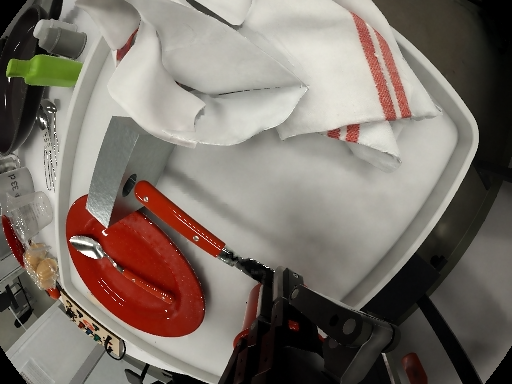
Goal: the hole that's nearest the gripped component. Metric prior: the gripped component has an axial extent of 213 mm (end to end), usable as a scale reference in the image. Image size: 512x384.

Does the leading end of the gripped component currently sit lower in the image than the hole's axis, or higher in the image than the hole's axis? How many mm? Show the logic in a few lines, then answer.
Leading end at [136, 185], hole at [129, 185]
Gap along the axis ≈ 5.3 mm
Pushed straight in, it lands at [131, 181]
Its miss has a component of 4.5 px toward the top of the picture
Scale that way ≈ 1.19 px/mm
Offset = 4.5 / 1.19 = 3.8 mm
So: higher, 3.8 mm

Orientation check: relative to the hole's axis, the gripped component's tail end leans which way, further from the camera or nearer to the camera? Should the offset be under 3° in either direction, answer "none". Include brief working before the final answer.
If it were straight, the gripped component would be seen about 66° from end-on
It's seen about 62° from end-on
Its tail end leans 66 - 62 = 4° nearer to the camera, so its leading end points further from the camera
So: nearer

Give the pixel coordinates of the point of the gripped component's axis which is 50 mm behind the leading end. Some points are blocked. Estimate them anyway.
[181, 222]

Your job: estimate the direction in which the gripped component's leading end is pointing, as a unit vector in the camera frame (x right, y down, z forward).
[-0.82, -0.57, -0.01]
